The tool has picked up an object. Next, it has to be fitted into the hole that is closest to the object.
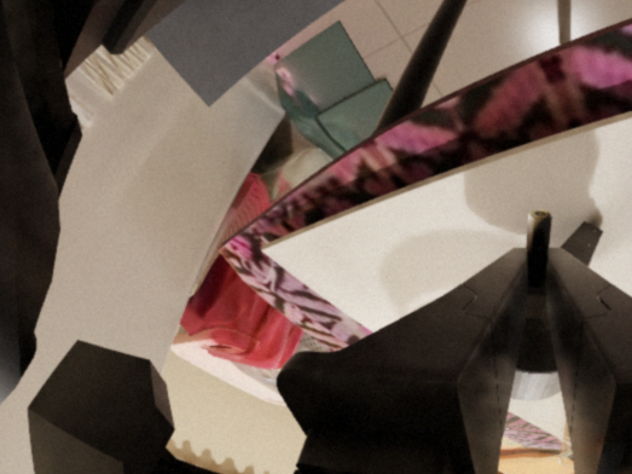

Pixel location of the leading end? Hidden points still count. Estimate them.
(534, 282)

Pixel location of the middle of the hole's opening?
(536, 311)

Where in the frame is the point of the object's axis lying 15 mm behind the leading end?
(538, 239)

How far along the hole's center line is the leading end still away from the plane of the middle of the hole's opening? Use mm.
6 mm

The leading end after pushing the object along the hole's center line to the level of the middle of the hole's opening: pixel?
(532, 293)

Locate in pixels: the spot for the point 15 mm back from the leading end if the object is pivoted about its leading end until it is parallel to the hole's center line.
(541, 253)

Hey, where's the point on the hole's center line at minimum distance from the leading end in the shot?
(539, 301)

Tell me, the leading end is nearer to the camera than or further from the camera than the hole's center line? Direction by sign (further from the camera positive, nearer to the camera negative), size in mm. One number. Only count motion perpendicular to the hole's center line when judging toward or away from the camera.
6

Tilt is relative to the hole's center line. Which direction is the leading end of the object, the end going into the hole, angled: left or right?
right

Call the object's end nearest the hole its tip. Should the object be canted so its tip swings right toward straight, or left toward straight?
Left

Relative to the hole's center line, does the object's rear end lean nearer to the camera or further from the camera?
Further

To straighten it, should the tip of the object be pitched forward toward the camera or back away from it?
The tip should be pitched back away from the camera.

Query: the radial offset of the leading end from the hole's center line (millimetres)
6
